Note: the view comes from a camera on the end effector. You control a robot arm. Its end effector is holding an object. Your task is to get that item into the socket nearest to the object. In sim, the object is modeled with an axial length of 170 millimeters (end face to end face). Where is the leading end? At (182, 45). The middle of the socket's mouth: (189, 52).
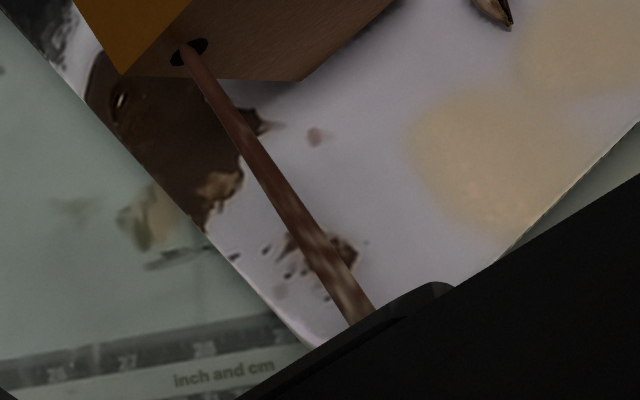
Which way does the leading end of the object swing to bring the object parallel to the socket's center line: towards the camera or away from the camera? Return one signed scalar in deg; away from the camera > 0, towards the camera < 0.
4
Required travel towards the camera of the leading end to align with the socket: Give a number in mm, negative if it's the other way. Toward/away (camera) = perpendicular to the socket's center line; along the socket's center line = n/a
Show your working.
Leading end at (182, 45), socket at (189, 52)
Gap along the axis ≈ 0.8 mm
Pushed straight in, it lands at (180, 42)
Its miss has a component of 13.5 px towards the camera
Scale that way ≈ 2.27 px/mm
Offset = 13.5 / 2.27 = 5.9 mm
Answer: -5.9
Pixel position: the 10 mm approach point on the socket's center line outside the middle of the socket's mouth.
(216, 93)
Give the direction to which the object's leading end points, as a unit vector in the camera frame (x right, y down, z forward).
[-0.55, -0.83, 0.07]
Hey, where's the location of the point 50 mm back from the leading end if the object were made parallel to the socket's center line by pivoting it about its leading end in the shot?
(331, 270)
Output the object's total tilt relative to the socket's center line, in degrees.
4°
